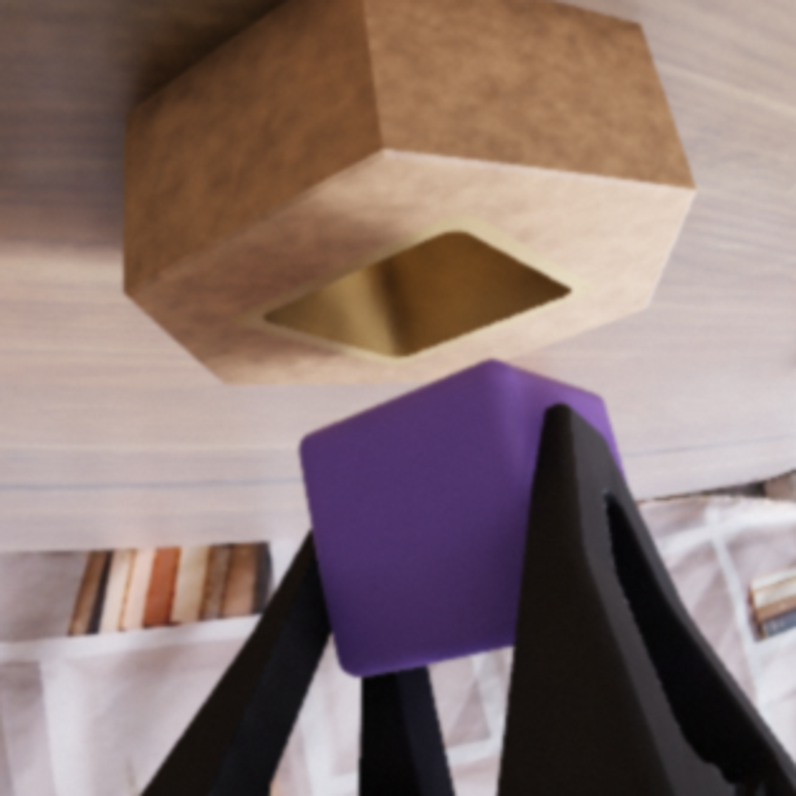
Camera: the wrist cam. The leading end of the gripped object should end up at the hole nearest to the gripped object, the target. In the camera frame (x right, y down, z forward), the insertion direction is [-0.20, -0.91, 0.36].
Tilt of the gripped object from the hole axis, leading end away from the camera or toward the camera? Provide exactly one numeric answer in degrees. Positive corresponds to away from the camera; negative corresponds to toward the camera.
2.1
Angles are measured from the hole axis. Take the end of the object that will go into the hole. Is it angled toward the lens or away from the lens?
Away from the lens
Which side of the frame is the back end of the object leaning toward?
Right
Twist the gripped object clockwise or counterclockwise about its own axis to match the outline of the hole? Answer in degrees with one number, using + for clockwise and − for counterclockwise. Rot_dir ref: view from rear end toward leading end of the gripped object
-0.4
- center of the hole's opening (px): [422, 304]
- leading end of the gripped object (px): [454, 412]
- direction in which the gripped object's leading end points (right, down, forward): [-0.23, -0.89, 0.39]
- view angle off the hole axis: 68.8°
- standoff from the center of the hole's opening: 21.1 mm
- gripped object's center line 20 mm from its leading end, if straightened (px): [475, 524]
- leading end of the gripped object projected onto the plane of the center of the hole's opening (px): [435, 302]
